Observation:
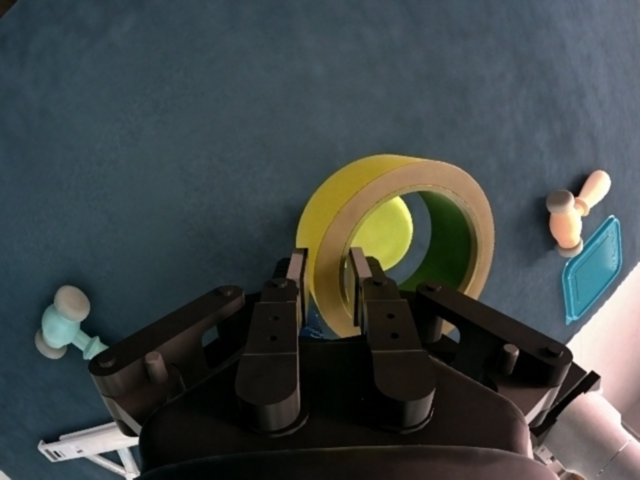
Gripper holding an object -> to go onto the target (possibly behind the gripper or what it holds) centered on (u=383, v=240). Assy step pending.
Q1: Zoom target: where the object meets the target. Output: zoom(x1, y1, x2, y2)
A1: zoom(260, 110, 480, 330)
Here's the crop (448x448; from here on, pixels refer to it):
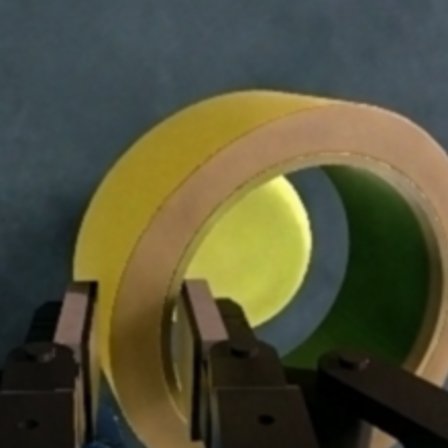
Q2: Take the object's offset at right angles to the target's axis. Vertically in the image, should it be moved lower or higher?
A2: Lower
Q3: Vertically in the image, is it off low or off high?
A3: High
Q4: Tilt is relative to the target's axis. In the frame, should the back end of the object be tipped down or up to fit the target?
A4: up
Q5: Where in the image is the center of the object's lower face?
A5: (243, 260)
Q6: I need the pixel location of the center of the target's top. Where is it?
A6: (251, 266)
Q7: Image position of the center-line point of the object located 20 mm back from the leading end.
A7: (270, 280)
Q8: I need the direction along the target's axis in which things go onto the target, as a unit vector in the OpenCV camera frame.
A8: [-0.18, -0.27, 0.95]
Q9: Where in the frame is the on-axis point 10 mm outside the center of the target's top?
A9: (263, 275)
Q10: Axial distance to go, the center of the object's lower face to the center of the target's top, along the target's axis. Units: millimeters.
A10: 3.5 mm
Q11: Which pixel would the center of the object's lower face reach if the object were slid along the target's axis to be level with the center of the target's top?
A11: (239, 257)
